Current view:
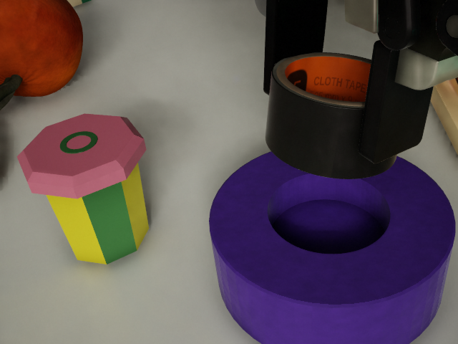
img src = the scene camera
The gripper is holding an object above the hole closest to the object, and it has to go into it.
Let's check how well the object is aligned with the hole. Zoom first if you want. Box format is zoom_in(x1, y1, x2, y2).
zoom_in(200, 40, 450, 290)
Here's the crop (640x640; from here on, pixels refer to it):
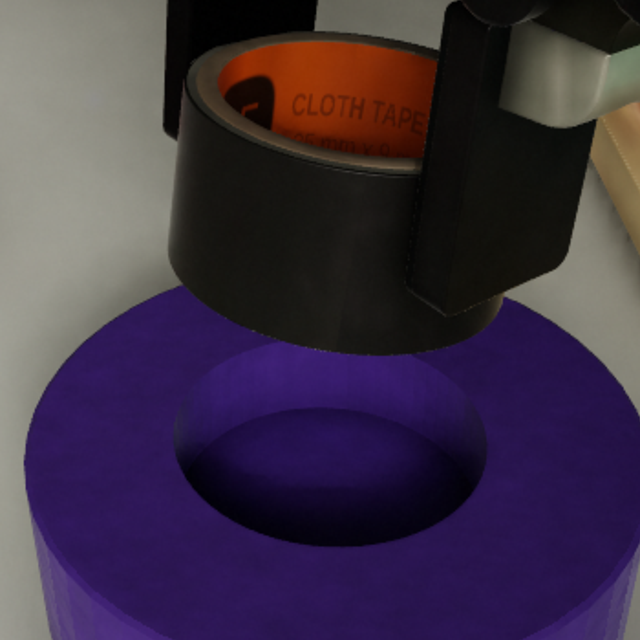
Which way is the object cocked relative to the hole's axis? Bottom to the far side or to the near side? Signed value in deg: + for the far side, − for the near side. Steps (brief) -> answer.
Bottom at (332, 265)
20 mm back along its center line: (355, 133)
If it were straight, that would be at (334, 140)
The difference has a component of 8.5 px to the far side
At about 3.89 px/mm, that's 8.5 / 3.89 = 2.2 mm
Its rear end leans asin(2.2 / 20) = 6° that way, so its bottom points to the near side
Answer: -6
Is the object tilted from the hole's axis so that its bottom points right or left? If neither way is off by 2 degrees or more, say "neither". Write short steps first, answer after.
Bottom at (332, 265)
20 mm back along its center line: (355, 133)
If it were straight, that would be at (334, 140)
The difference has a component of 21.5 px right
At about 7.76 px/mm, that's 21.5 / 7.76 = 2.8 mm
Its rear end leans asin(2.8 / 20) = 8° that way, so its bottom points left
Answer: left
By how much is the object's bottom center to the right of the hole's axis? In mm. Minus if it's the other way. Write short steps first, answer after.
Bottom at (332, 265), hole at (327, 433)
Gap along the axis ≈ 31.6 mm
Pushed straight in, it lands at (329, 434)
Its miss has a component of 2.5 px right
Scale that way ≈ 6.63 px/mm
Offset = 2.5 / 6.63 = 0.4 mm
Answer: +0.4
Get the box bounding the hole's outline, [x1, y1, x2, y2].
[173, 338, 486, 547]
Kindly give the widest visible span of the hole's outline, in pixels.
314 px
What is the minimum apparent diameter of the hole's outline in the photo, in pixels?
207 px
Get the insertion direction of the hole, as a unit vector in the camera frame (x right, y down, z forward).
[0.10, 0.79, 0.61]
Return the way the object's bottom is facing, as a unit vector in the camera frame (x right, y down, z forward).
[-0.05, 0.84, 0.54]
